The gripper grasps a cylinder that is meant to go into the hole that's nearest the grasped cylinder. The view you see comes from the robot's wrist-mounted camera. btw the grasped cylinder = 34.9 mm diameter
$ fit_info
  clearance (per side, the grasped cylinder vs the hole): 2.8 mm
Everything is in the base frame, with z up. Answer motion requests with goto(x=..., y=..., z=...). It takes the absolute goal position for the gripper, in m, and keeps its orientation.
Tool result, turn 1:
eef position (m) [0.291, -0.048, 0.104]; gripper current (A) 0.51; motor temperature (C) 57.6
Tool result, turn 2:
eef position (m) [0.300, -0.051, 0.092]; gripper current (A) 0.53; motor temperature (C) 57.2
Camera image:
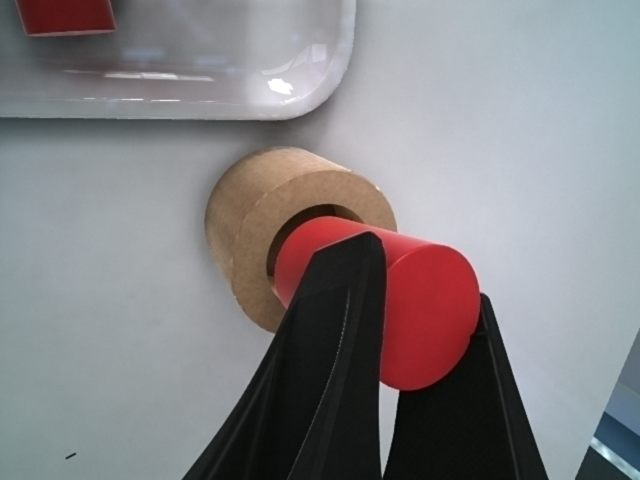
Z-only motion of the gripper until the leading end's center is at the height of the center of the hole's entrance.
goto(x=0.300, y=-0.051, z=0.079)
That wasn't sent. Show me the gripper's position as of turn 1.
[0.291, -0.048, 0.104]
